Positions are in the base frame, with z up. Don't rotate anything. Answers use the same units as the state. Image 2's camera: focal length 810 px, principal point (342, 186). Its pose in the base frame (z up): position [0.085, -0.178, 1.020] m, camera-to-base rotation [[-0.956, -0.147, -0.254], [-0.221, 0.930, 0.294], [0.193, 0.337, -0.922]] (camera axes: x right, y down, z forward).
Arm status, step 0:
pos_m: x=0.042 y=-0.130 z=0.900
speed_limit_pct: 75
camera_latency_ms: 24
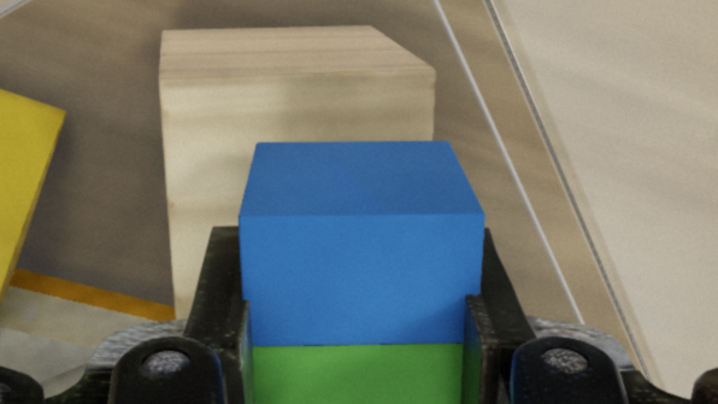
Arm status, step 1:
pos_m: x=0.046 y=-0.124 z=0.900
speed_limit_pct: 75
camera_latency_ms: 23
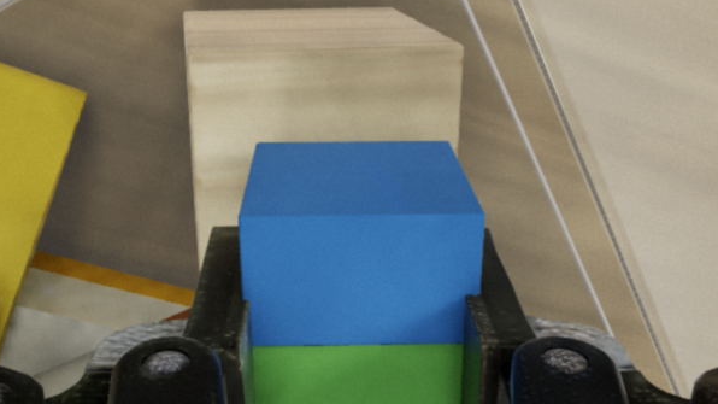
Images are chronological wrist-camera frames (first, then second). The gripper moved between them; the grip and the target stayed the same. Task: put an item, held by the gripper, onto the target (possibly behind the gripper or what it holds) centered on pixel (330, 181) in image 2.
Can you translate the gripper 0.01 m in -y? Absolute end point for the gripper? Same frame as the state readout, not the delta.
x=0.046 y=-0.134 z=0.900
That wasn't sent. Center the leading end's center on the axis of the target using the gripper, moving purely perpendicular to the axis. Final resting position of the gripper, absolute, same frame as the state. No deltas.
x=0.049 y=-0.131 z=0.900
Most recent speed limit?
75%
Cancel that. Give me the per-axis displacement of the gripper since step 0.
x=0.004 y=0.006 z=0.000
